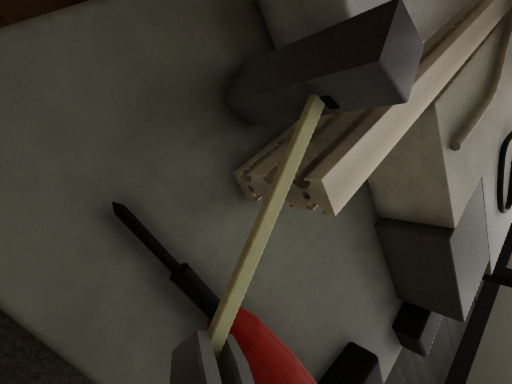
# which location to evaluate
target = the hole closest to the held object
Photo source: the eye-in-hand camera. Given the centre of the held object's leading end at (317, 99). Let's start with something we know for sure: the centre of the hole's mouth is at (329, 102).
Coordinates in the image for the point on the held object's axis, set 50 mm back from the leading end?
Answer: (274, 200)
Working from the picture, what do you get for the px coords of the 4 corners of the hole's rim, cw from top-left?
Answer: (317, 97), (329, 94), (341, 107), (330, 109)
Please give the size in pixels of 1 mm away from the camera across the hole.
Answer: 1.2
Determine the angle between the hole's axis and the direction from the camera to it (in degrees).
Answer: 59 degrees
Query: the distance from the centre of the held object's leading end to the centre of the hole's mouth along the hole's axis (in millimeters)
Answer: 2.8 mm
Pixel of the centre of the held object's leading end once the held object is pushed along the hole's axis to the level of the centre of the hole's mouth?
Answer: (319, 93)
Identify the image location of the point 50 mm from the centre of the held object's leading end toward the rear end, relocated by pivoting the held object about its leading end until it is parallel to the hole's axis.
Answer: (279, 202)
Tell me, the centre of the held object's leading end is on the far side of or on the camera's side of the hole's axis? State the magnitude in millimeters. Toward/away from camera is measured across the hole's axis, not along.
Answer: Camera's side, 4.4 mm
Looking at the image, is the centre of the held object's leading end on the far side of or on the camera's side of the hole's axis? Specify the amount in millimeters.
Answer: Camera's side, 4.4 mm
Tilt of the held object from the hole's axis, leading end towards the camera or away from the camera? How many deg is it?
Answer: Towards, 1 degree
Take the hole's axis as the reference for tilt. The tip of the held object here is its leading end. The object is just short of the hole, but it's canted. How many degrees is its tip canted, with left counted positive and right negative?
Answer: -3°
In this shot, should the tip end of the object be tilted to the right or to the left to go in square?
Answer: It should be tilted to the left.
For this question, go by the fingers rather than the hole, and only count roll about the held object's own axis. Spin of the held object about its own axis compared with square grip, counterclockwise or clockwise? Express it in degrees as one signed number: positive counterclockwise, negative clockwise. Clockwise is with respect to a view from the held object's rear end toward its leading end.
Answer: 5
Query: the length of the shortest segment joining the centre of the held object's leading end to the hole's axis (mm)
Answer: 7.1 mm
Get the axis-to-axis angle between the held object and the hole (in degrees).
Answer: 3 degrees
